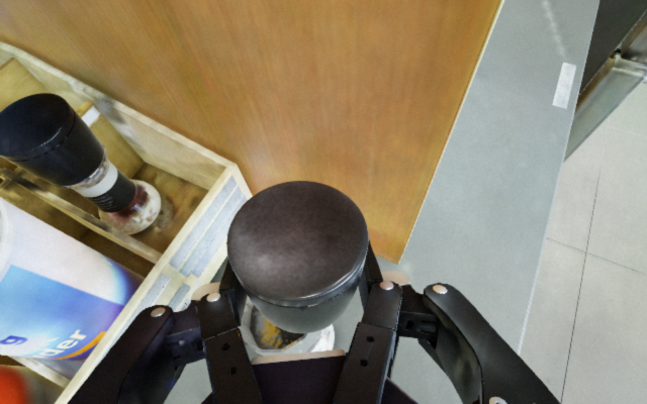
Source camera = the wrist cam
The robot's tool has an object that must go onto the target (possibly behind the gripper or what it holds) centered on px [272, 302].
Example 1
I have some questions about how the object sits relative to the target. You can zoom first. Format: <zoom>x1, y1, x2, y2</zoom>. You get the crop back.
<zoom>170, 134, 440, 404</zoom>
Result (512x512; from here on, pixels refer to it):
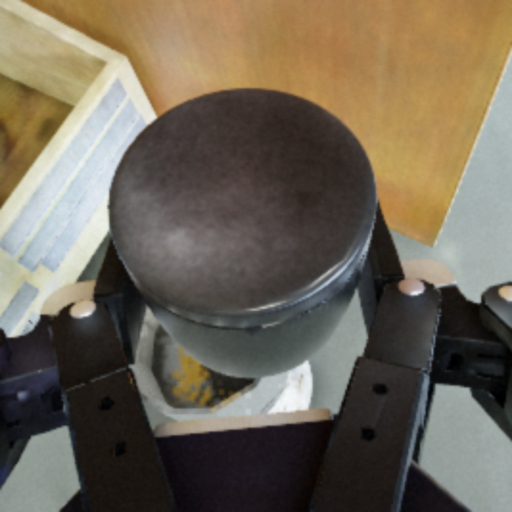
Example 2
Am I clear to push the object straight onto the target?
No. Swing the object's upper end 2.6 deg left and 10.3 deg down in the image, pivoting on its leading end. Shift the object 18 mm left and 8 mm down in the image. Then guide it straight on.
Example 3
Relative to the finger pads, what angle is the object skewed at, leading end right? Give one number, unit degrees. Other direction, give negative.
-0.1
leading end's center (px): (255, 285)
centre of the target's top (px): (194, 320)
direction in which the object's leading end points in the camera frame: [0.02, 0.62, 0.78]
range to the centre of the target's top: 19.6 cm
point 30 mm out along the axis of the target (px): (170, 292)
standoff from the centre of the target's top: 7 mm
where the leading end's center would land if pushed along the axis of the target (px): (257, 291)
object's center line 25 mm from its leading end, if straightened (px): (243, 257)
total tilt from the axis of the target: 10.6 deg
